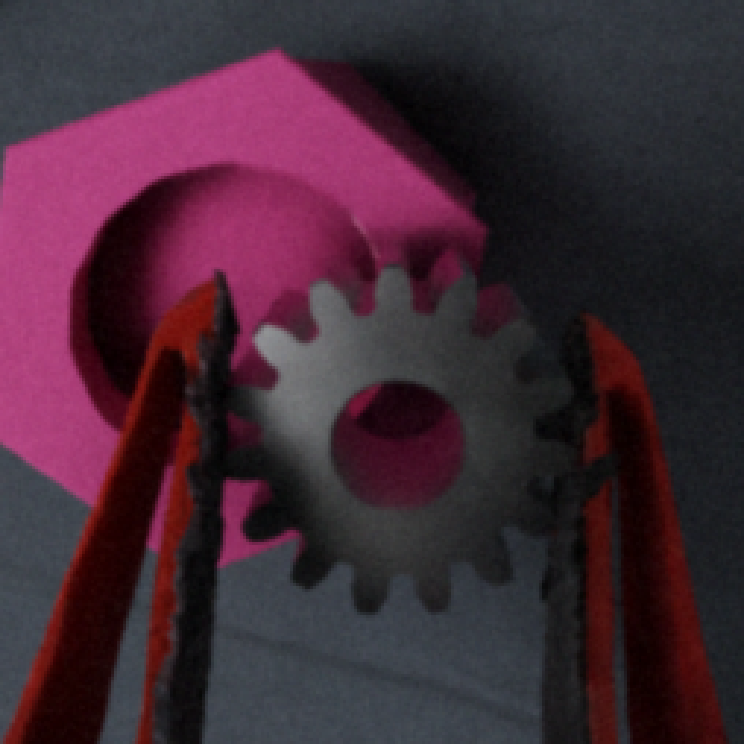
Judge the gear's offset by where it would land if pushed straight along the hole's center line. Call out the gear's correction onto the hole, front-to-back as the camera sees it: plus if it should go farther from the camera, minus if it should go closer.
-13.3 mm
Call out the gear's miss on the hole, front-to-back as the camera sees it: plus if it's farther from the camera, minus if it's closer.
+13.3 mm
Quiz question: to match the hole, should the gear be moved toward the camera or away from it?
Toward it
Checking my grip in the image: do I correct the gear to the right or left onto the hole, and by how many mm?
Left, 20.0 mm
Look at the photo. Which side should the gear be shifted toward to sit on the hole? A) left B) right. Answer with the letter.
A
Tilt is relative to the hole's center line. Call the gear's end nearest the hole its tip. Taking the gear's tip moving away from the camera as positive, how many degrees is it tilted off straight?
4°
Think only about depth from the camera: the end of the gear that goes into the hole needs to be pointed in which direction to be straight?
Toward the camera
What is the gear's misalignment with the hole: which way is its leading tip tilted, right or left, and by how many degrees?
Right, 8 degrees
